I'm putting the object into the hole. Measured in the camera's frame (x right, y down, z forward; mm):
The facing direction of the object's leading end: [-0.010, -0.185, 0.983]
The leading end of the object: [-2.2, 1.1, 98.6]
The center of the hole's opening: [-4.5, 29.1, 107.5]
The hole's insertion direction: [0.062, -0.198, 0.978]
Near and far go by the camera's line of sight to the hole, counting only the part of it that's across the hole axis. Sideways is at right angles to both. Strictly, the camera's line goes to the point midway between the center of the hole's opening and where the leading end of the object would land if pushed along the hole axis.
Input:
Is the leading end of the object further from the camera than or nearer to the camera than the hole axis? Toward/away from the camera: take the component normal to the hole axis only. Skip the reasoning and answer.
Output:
Nearer
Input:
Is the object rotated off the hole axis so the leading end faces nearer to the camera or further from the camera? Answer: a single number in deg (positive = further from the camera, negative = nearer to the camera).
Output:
2
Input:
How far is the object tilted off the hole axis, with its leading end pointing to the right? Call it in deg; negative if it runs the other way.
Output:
-4
